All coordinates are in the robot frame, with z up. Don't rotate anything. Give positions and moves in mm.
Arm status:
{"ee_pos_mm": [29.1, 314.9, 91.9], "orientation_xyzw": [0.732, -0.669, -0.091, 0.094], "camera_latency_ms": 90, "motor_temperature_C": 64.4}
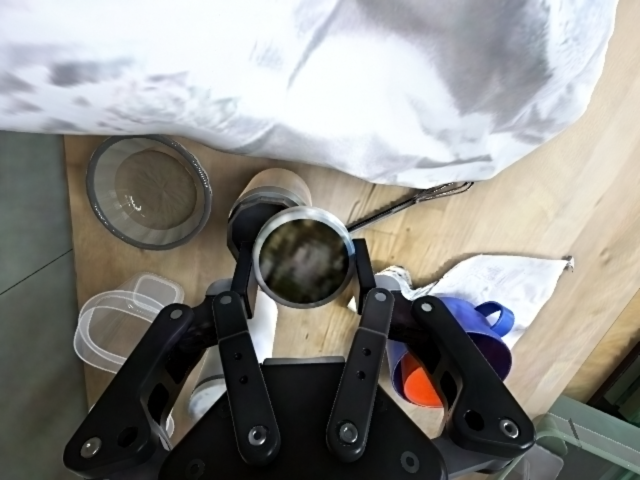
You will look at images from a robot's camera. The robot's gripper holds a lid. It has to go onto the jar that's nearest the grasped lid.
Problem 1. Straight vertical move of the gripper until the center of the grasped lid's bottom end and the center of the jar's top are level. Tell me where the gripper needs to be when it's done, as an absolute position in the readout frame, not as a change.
[29.1, 314.9, 76.6]
